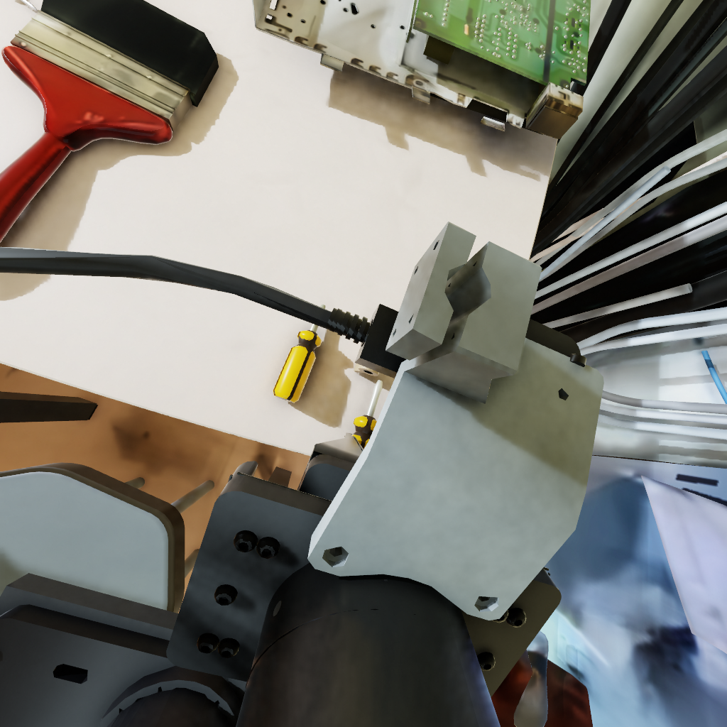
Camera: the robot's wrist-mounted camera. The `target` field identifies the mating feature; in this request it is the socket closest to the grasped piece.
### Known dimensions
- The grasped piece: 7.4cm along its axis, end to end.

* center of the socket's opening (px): [368, 372]
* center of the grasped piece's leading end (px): [380, 381]
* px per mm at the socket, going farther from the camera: 0.3
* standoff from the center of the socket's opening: 3.3 mm
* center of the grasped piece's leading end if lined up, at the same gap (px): [366, 376]
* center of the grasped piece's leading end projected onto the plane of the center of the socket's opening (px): [381, 376]
